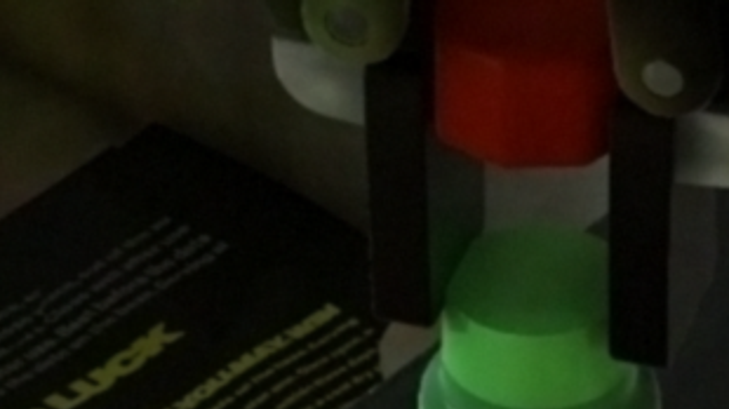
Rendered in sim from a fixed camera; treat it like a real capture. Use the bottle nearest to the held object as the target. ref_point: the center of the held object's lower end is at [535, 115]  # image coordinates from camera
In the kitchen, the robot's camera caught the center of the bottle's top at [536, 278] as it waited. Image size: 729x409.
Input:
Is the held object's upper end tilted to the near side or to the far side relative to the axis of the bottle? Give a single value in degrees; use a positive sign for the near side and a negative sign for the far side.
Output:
-5

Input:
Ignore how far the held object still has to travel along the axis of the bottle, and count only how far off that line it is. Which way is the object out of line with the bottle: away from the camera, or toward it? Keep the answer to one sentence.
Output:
It is out of line toward the camera.

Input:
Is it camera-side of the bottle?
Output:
Yes.

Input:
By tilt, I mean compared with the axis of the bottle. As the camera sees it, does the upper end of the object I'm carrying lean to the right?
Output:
Yes

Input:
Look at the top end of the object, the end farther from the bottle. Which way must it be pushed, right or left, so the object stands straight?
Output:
Left

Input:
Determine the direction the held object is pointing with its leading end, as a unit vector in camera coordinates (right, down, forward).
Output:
[0.00, 0.83, 0.55]

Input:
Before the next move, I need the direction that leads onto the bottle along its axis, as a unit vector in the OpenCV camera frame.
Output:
[0.03, 0.78, 0.62]

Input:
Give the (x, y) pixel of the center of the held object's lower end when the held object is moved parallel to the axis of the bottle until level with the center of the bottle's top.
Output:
[538, 293]

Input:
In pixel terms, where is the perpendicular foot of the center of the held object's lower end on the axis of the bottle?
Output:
[533, 100]
